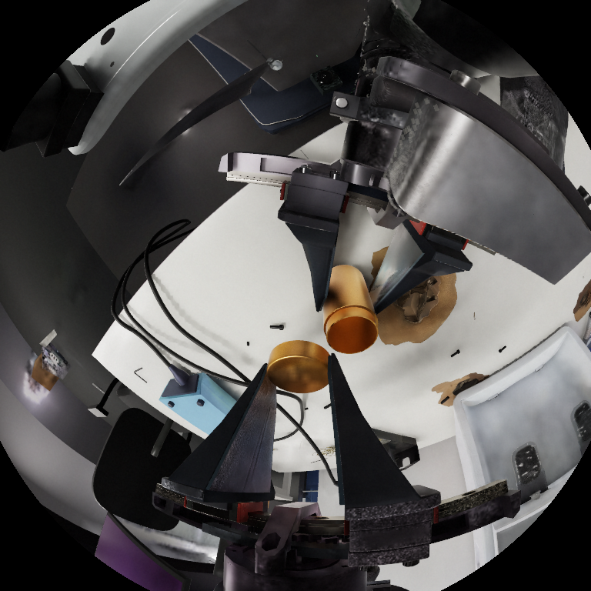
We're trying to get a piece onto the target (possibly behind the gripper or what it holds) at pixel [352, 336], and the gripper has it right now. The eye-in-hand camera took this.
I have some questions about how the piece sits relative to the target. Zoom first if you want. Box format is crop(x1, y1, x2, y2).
crop(180, 240, 420, 480)
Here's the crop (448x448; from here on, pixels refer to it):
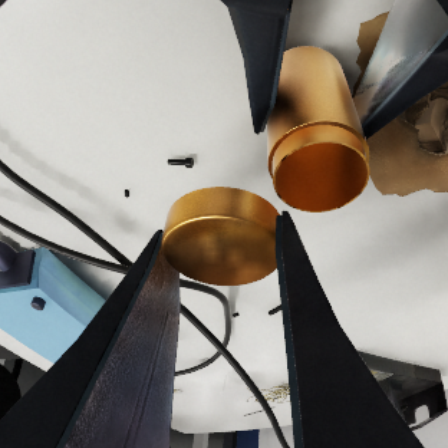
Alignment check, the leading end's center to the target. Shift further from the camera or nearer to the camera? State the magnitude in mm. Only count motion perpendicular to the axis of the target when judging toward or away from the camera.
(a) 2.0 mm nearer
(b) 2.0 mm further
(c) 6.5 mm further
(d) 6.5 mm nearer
a
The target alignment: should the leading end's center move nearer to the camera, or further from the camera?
nearer
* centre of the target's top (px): (321, 179)
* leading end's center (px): (224, 227)
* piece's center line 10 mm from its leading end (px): (221, 254)
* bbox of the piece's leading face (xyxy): [166, 186, 282, 260]
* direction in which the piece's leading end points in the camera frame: [0.09, -0.55, 0.83]
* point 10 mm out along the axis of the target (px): (325, 202)
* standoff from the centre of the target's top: 16.4 mm
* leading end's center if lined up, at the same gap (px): (327, 219)
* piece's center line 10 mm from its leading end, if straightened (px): (221, 254)
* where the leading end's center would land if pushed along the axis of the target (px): (228, 187)
